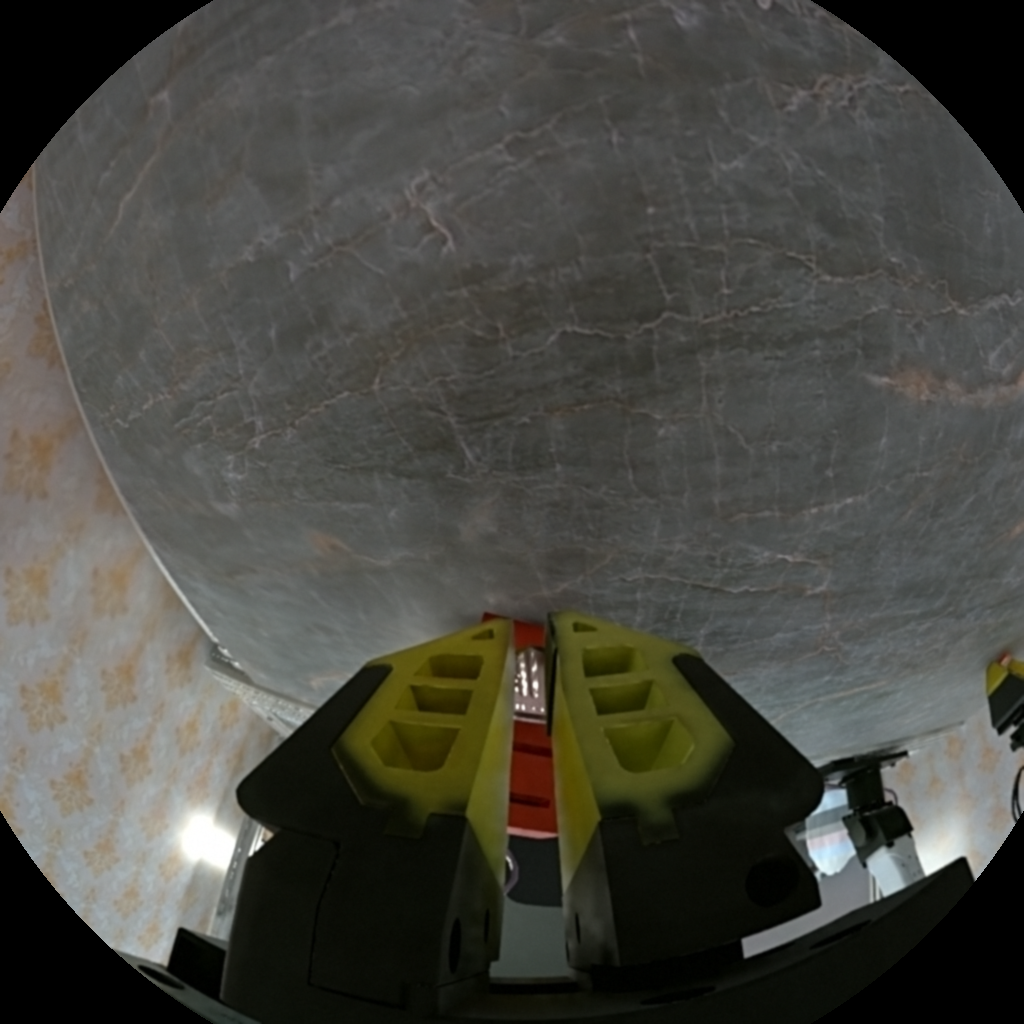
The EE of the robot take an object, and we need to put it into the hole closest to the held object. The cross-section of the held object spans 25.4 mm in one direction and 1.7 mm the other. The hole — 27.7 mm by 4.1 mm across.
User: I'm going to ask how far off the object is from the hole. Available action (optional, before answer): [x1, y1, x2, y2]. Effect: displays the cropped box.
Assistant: [390, 560, 660, 830]
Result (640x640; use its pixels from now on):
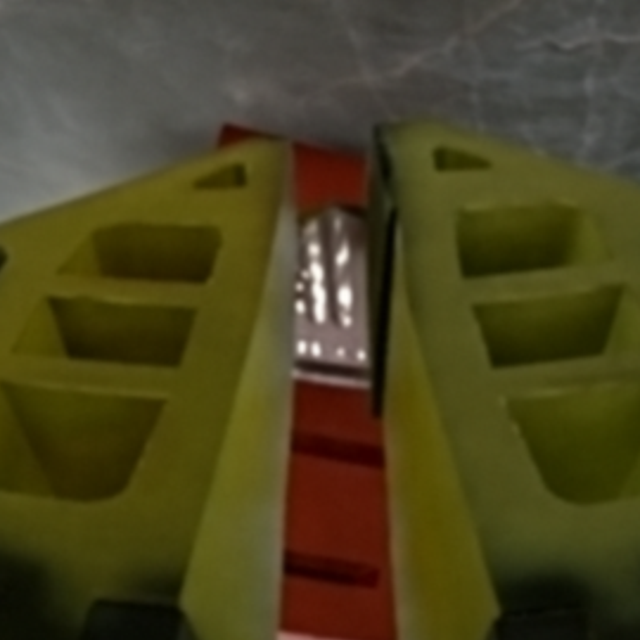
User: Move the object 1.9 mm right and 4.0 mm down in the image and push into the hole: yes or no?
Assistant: No. Tilt the object's tail end 15° right and 2° down in the image, pivoting on its leading end. Then make that move, and slide it straight in.
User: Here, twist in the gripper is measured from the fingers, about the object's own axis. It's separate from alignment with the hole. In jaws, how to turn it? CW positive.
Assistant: -10°
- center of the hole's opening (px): (315, 445)
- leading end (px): (341, 379)
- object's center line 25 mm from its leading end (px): (338, 310)
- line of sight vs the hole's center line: 19°
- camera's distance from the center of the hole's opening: 16.7 cm
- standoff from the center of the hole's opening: 24.7 mm
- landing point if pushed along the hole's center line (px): (303, 422)
